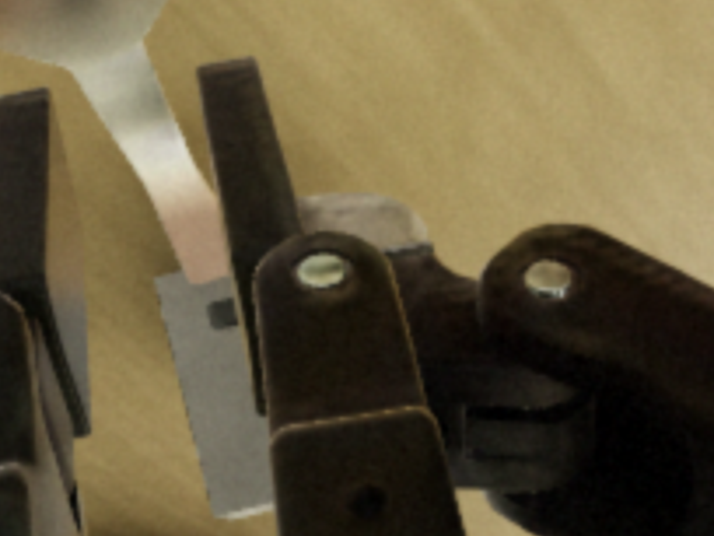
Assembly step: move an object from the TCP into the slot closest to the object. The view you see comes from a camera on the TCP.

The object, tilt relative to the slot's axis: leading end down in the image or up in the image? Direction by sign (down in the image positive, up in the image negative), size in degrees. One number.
1

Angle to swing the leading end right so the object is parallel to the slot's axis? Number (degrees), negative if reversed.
0

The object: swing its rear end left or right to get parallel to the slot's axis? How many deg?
0 degrees

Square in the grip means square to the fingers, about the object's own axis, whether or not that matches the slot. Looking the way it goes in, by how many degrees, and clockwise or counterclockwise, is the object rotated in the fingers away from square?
It's rotated 8° counterclockwise away from square.

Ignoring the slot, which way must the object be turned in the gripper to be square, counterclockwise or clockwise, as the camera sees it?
It must be turned clockwise in the gripper.
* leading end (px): (221, 269)
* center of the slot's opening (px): (244, 308)
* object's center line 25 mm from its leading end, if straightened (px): (201, 238)
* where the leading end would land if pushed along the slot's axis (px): (240, 299)
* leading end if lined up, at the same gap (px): (225, 280)
